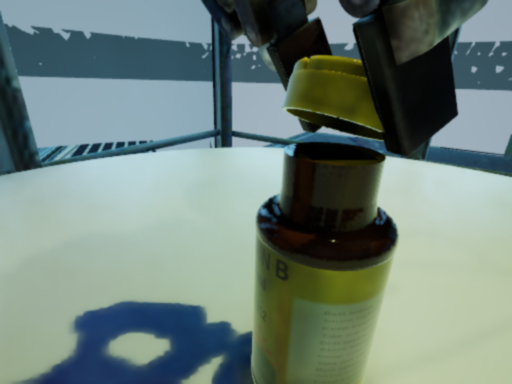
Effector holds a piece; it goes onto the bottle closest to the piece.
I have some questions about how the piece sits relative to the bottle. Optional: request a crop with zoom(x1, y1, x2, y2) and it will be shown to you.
zoom(260, 30, 470, 240)
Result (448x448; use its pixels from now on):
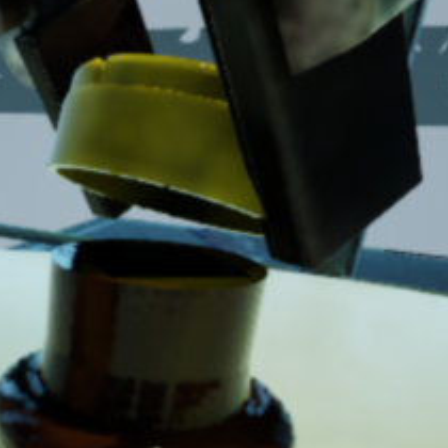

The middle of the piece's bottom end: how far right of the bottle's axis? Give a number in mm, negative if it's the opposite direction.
0

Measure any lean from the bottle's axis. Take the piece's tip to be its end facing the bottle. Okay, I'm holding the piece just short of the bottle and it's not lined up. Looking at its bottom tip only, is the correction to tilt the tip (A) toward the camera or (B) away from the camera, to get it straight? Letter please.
B

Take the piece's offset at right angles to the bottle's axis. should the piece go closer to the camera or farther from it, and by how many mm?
closer to the camera, 8 mm

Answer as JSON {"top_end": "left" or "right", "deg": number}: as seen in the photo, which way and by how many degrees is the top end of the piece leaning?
{"top_end": "right", "deg": 12}

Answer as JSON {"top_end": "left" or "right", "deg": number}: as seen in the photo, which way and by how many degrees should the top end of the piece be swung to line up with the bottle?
{"top_end": "left", "deg": 12}

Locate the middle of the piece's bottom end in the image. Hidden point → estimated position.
[164, 203]

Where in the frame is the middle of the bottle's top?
[155, 260]

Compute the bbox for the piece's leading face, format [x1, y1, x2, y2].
[46, 164, 292, 238]

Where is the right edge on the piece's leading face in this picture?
[290, 238]

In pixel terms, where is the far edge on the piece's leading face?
[157, 213]

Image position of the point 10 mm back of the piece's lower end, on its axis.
[185, 140]

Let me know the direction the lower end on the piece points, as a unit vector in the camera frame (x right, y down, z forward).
[-0.29, 0.94, 0.19]

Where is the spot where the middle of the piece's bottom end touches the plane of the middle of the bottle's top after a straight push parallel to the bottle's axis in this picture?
[157, 250]

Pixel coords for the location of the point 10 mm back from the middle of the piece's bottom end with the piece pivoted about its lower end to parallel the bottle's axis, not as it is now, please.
[172, 137]
